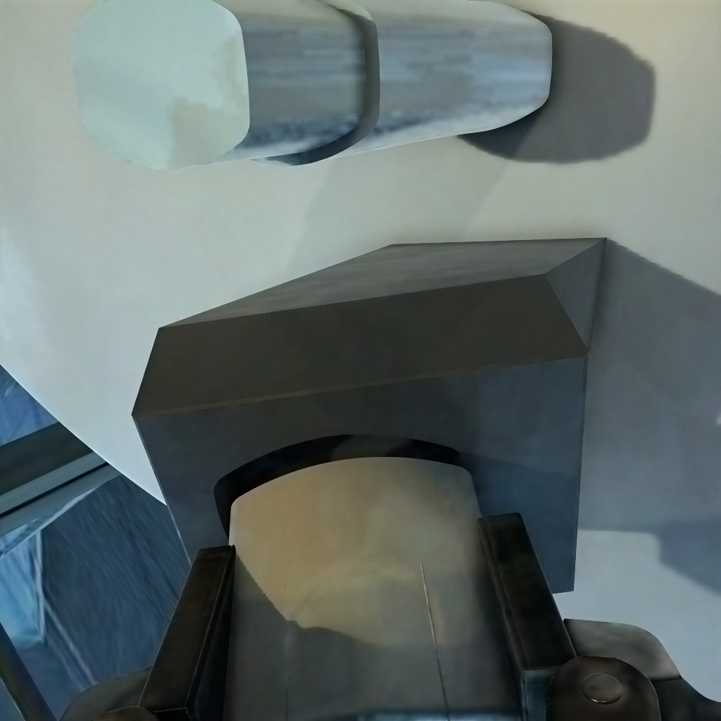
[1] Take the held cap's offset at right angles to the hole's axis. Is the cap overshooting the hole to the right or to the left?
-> right

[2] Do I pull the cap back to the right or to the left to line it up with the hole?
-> left

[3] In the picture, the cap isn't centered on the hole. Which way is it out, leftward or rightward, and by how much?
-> Rightward, 2 mm

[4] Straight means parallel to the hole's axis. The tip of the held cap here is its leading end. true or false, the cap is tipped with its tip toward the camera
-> true

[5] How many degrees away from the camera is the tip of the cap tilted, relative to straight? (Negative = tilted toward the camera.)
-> -5°
